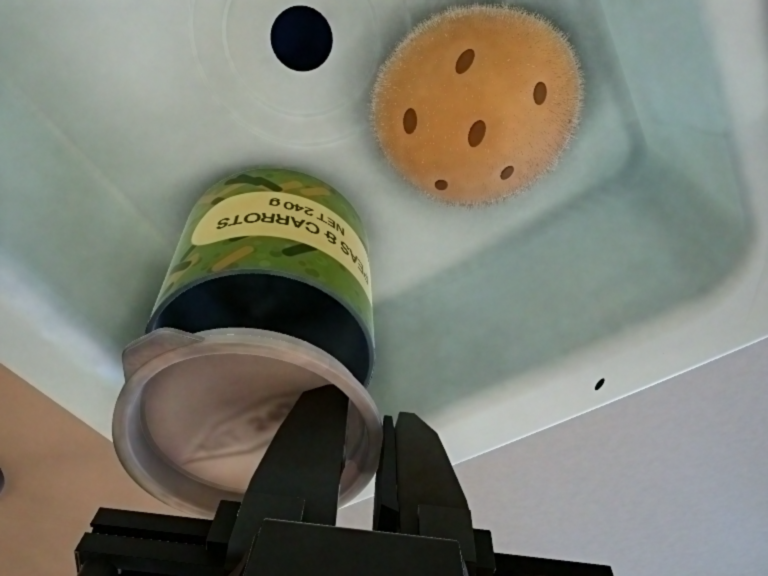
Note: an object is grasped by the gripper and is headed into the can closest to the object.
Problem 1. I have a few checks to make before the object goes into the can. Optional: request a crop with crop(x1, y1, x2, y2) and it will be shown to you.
crop(40, 190, 400, 550)
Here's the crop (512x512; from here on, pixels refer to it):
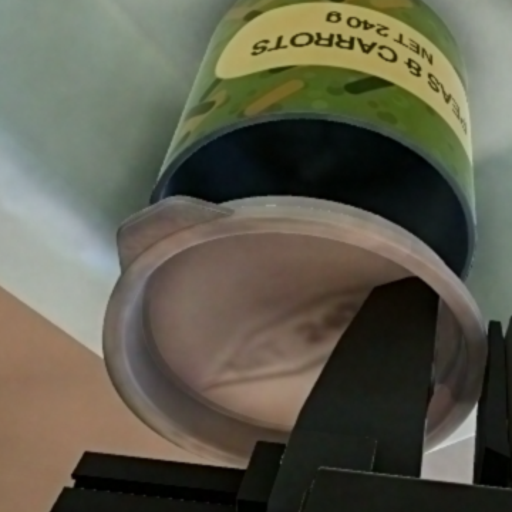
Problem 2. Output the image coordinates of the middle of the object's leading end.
(305, 323)
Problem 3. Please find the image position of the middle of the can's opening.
(315, 243)
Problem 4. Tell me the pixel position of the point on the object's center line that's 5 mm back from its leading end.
(301, 344)
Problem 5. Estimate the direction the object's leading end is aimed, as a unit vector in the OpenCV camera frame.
[-0.04, -0.58, 0.82]
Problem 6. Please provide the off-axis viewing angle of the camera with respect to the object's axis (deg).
47°
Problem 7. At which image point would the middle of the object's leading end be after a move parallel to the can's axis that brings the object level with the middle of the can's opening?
(317, 243)
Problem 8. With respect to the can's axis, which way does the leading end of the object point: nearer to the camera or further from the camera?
further
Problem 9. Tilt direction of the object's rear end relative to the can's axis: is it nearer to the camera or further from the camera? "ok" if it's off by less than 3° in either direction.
ok
